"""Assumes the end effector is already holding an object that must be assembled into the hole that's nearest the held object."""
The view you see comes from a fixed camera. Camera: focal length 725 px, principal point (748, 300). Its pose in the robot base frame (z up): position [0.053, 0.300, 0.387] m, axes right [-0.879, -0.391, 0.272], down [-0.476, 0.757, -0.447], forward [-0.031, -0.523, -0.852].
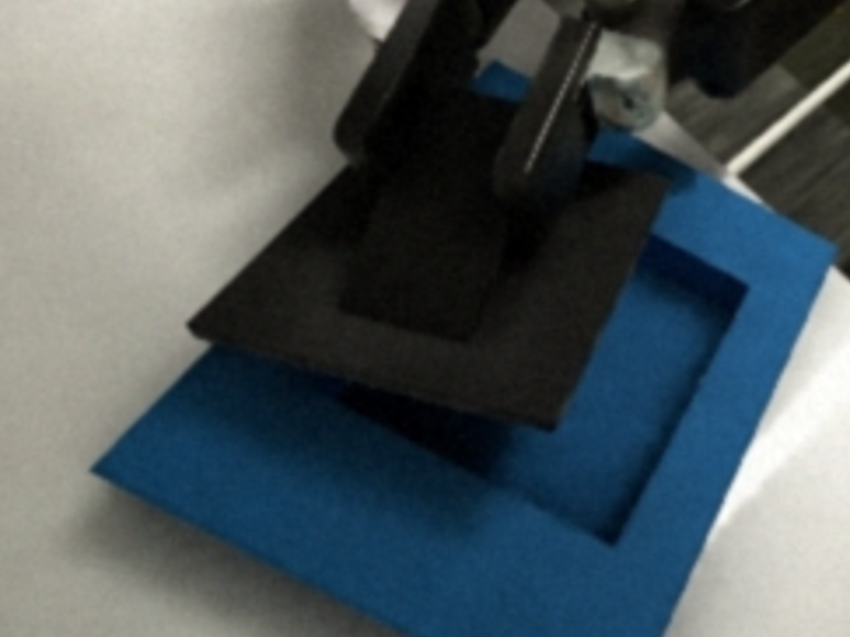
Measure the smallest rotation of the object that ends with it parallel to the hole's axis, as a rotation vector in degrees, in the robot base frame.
[-9, -13, 0]

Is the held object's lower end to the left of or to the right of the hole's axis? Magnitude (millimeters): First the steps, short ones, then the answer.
Leading end at (466, 256), hole at (555, 330)
Gap along the axis ≈ 13.8 mm
Pushed straight in, it lands at (470, 288)
Its miss has a component of 85.3 px to the left
Scale that way ≈ 4.78 px/mm
Offset = 85.3 / 4.78 = 17.8 mm
Answer: Left, 17.8 mm

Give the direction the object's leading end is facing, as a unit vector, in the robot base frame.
[-0.22, 0.16, -0.96]

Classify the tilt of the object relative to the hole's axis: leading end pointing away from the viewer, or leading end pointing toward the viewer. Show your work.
If it were straight, the object would be seen about 30° from end-on
It's seen about 46° from end-on
Its back end leans 46 - 30 = 16° away from the viewer, so its leading end points toward the viewer
Answer: Toward

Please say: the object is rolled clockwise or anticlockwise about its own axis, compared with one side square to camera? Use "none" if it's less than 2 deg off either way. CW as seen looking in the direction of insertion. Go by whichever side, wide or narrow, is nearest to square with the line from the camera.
Clockwise

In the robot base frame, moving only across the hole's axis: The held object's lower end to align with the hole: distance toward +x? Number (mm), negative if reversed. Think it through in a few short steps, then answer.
Move to the right ≈ 17.8 mm, along [-0.84, -0.54, 0.00]
Move away from the viewer ≈ -10.6 mm, along [0.54, -0.84, 0.00]
x: 17.8 × -0.84 + -10.6 × 0.54 = -20.7 mm
Answer: -20.7

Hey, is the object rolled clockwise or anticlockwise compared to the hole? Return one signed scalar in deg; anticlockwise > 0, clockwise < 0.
9

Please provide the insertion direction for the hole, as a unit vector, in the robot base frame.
[0.00, 0.00, -1.00]

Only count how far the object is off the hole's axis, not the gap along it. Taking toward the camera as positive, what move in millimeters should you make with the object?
10.6 mm

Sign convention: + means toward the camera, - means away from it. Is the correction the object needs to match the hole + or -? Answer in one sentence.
The correction is +.

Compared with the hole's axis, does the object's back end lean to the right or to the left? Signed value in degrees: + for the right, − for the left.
-6

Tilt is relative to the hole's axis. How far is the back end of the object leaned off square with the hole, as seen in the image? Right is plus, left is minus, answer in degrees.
-6°

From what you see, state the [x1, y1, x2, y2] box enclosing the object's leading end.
[194, 126, 670, 438]

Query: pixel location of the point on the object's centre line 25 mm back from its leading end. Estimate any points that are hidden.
(443, 157)

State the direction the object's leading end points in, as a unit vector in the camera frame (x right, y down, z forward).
[-0.13, 0.66, 0.74]

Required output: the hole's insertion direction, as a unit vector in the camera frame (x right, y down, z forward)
[-0.27, 0.45, 0.85]

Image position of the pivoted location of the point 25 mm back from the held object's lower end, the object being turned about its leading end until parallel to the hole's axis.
(457, 184)
